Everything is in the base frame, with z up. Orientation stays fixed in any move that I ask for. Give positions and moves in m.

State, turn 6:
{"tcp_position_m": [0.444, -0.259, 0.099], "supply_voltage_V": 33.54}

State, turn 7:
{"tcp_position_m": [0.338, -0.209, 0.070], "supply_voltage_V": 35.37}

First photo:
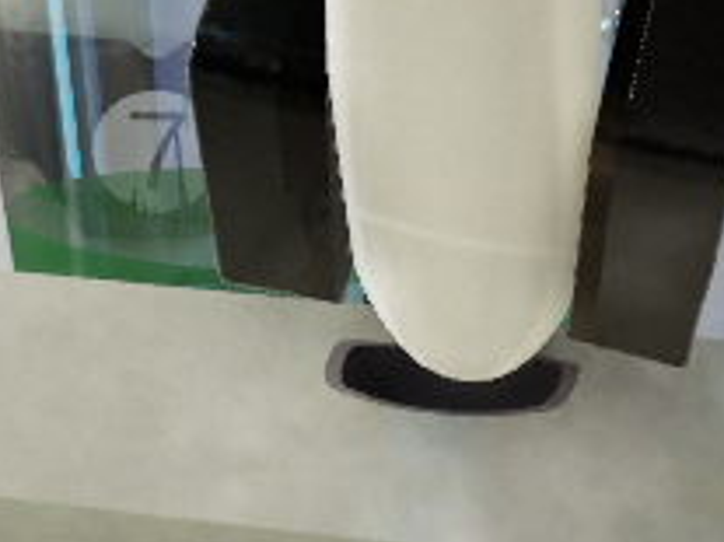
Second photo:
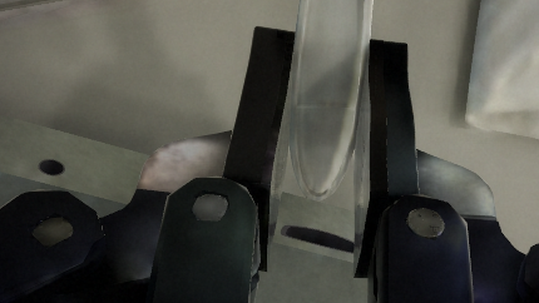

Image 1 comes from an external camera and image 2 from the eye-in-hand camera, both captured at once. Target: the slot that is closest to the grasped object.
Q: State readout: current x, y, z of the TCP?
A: [0.338, -0.209, 0.070]
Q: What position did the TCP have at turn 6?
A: [0.444, -0.259, 0.099]
